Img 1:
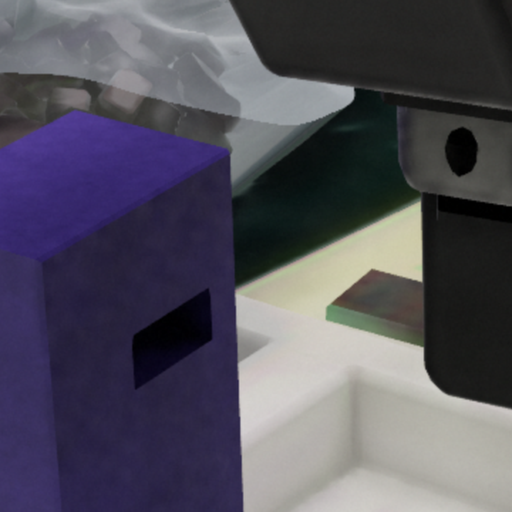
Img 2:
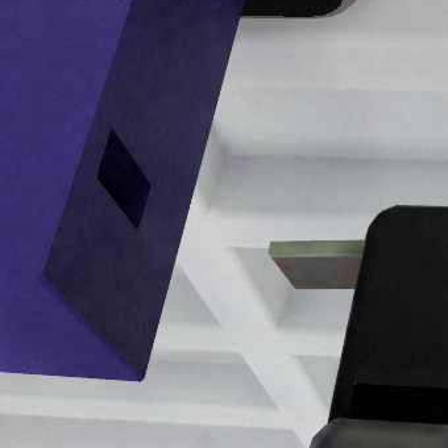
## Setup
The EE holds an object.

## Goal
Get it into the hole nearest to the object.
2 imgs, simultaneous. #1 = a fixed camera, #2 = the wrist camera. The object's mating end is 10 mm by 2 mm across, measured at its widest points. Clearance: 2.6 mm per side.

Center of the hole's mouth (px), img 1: [172, 337]
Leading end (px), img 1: [348, 293]
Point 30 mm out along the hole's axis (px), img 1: [386, 406]
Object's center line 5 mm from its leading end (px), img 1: [388, 304]
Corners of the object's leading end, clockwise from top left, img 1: [325, 304], [370, 267], [369, 282], [325, 320]
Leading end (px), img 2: [282, 266]
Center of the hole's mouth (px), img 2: [125, 180]
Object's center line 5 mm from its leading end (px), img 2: [321, 265]
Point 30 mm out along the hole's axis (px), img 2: [349, 192]
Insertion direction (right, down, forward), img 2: [-0.99, -0.04, 0.11]
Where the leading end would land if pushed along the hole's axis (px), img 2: [95, 255]
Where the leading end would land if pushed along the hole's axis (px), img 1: [177, 244]
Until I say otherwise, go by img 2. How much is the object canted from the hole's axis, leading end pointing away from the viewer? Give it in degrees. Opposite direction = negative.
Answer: 4
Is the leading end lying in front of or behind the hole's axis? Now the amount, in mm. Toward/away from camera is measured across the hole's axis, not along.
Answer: 6.7 mm in front
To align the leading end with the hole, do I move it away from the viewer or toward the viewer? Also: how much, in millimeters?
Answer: 6.7 mm away
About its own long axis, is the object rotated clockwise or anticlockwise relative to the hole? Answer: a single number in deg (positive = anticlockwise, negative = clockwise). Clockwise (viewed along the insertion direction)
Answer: 1
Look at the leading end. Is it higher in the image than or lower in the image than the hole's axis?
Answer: Lower
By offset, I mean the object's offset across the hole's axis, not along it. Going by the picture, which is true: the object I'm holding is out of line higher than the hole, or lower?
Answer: lower
